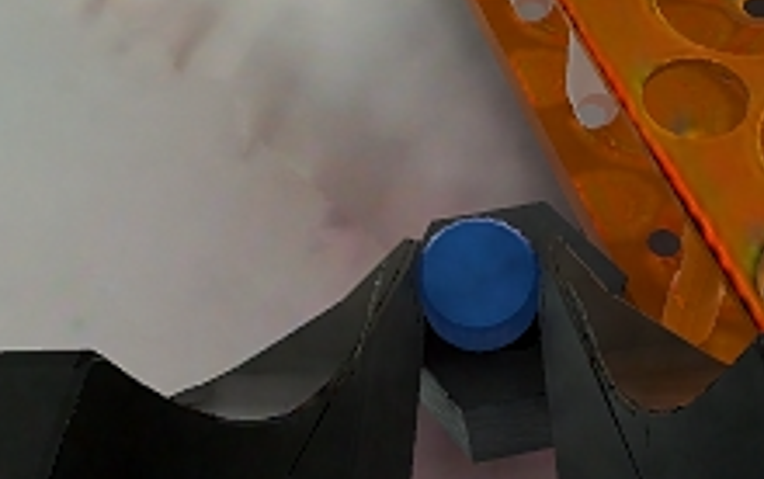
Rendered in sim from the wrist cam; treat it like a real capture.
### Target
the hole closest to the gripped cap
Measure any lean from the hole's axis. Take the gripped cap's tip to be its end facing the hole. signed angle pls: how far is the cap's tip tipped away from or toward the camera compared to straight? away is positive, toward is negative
+13°
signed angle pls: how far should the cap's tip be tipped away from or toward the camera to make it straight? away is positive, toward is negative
-13°
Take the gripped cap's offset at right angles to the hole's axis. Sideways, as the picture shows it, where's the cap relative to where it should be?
Too far left
